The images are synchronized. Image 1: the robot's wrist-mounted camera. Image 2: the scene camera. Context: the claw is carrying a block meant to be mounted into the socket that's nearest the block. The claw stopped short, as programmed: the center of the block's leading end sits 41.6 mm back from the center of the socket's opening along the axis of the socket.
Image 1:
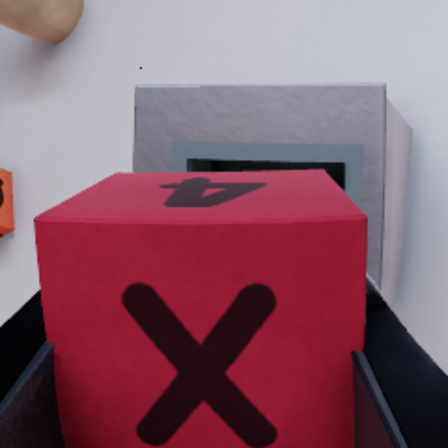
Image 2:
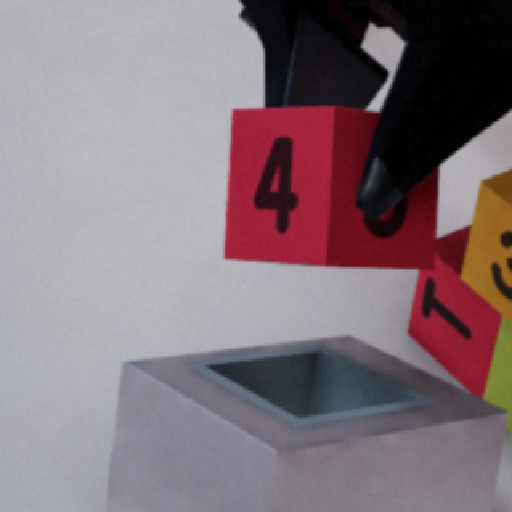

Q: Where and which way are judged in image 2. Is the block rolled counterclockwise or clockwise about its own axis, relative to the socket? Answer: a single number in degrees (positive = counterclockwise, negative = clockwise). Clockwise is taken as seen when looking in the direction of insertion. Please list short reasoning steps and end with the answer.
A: Across its leading end, its midline runs from [272, 262] to [382, 266]
Matched to the socket, that would run from [270, 262] to [383, 266]
So it's rolled about 2° counterclockwise
Final answer: 2
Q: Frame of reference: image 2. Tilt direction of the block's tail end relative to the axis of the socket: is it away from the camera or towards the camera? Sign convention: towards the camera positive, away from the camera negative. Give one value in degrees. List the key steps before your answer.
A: If it were straight, the block would be seen about 76° from end-on
It's seen about 89° from end-on
Its tail end leans 89 - 76 = 13° away from the camera, so its leading end points towards the camera
Final answer: -13
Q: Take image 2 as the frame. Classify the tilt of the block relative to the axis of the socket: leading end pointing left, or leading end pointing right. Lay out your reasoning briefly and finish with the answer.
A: Leading end at [329, 264]
50 mm back along its center line: [337, 114]
If it were straight, that would be at [350, 117]
The difference has a component of 14.1 px left
At about 3.02 px/mm, that's 14.1 / 3.02 = 4.7 mm
Its tail end leans asin(4.7 / 50) = 5° that way, so its leading end points right
Final answer: right
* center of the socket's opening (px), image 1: [261, 241]
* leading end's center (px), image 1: [221, 272]
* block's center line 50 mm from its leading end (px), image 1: [201, 373]
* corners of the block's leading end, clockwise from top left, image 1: [114, 172], [324, 168], [323, 358], [128, 358]
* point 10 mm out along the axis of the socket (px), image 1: [254, 246]
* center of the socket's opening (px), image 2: [309, 382]
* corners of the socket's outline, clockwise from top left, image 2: [204, 365], [319, 351], [415, 399], [298, 418]
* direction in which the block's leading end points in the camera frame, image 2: [-0.05, 1.00, -0.04]
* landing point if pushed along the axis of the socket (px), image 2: [311, 383]
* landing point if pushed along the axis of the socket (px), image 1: [259, 241]
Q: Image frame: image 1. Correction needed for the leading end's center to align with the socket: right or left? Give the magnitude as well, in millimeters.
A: right, 0.7 mm
